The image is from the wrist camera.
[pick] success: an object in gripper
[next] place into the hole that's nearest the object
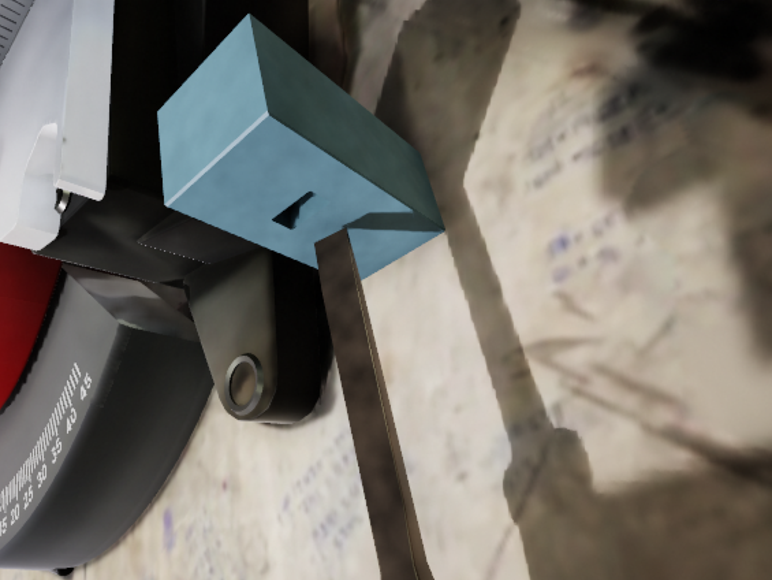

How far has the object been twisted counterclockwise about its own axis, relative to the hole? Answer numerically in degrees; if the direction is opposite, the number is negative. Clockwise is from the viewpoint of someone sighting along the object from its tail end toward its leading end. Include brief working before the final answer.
Across its leading end, its midline runs from [314, 243] to [346, 227]
Matched to the hole, that would run from [316, 244] to [344, 226]
So it's rolled about 12° clockwise
Final answer: -12

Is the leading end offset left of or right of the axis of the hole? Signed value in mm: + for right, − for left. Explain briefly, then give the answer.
Leading end at [330, 235], hole at [300, 211]
Gap along the axis ≈ 5.3 mm
Pushed straight in, it lands at [326, 219]
Its miss has a component of 23.5 px right
Scale that way ≈ 3.77 px/mm
Offset = 23.5 / 3.77 = 6.2 mm
Final answer: 6.2

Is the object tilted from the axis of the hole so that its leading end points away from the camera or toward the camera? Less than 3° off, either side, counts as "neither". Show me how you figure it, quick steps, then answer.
Leading end at [330, 235]
50 mm back along its center line: [370, 416]
If it were straight, that would be at [370, 416]
The difference has a component of 0.6 px away from the camera
At about 1.11 px/mm, that's 0.6 / 1.11 = 0.5 mm
Its tail end leans asin(0.5 / 50) = 1° that way, so its leading end points toward the camera
Final answer: neither

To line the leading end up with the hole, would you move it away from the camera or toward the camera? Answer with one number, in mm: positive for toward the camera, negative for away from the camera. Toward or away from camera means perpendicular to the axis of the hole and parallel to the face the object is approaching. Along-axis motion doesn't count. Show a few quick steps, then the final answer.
Leading end at [330, 235], hole at [300, 211]
Gap along the axis ≈ 5.3 mm
Pushed straight in, it lands at [326, 219]
Its miss has a component of 13.4 px away from the camera
Scale that way ≈ 2.27 px/mm
Offset = 13.4 / 2.27 = 5.9 mm
Final answer: 5.9

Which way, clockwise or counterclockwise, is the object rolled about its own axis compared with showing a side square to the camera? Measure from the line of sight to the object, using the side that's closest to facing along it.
Counterclockwise

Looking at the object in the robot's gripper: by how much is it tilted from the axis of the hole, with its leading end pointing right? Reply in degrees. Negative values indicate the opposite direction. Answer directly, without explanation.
0

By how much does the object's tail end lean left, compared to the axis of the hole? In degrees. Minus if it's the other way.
0

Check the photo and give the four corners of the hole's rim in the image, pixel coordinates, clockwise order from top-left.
[270, 220], [310, 190], [330, 202], [292, 230]
